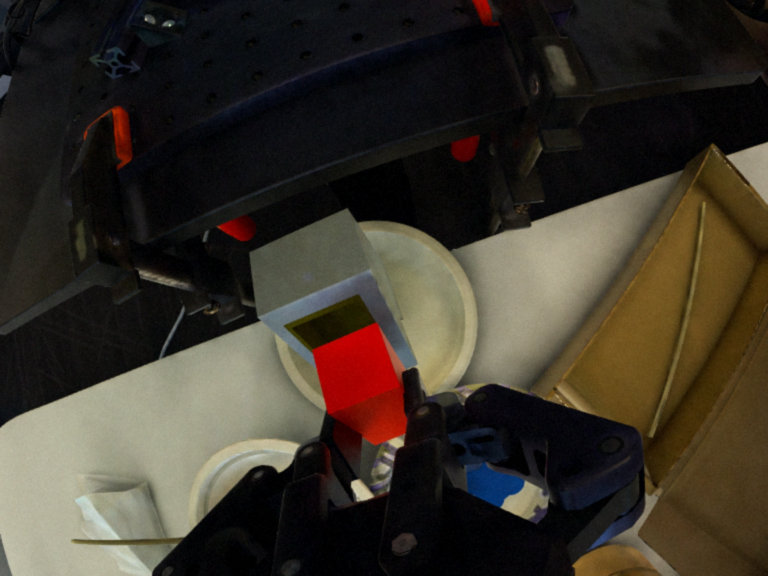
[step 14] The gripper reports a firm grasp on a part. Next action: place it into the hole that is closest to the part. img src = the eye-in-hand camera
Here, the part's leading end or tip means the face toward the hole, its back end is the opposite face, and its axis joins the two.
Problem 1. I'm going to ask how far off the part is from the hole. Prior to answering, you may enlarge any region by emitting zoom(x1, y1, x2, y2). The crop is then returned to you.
zoom(230, 220, 470, 460)
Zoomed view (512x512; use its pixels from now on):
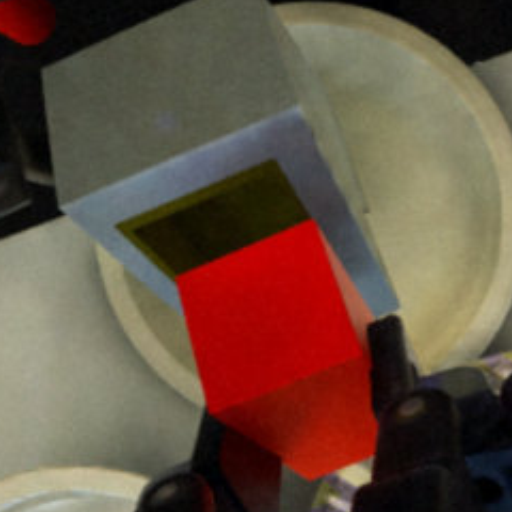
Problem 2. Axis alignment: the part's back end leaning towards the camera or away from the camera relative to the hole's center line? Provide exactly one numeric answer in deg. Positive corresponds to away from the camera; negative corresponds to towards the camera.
-3
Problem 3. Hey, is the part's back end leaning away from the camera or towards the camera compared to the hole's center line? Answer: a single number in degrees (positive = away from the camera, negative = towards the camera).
-3
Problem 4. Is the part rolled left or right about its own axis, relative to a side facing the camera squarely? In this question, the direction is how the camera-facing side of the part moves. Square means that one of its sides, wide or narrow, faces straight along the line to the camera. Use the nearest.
left
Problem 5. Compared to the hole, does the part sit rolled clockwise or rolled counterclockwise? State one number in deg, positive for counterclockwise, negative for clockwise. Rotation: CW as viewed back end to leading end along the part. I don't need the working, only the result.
1
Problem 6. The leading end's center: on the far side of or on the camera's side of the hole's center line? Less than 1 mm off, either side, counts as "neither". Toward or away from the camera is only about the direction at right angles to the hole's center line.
camera's side
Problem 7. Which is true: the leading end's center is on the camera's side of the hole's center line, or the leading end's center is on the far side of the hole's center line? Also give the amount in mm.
camera's side, 2.2 mm
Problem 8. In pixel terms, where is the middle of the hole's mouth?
x=250, y=262
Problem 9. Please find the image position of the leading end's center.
x=291, y=307
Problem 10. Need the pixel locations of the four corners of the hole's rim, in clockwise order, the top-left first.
x=130, y=230, x=271, y=171, x=343, y=285, x=234, y=329
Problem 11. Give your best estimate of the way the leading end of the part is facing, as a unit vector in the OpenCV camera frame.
[-0.30, -0.74, 0.61]
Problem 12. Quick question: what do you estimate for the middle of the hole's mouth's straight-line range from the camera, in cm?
19.2 cm
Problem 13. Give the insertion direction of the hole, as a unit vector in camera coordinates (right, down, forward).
[-0.30, -0.77, 0.56]
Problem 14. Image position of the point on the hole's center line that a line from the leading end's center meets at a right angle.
x=267, y=319
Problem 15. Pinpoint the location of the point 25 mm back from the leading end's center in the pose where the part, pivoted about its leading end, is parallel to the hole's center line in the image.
x=325, y=412
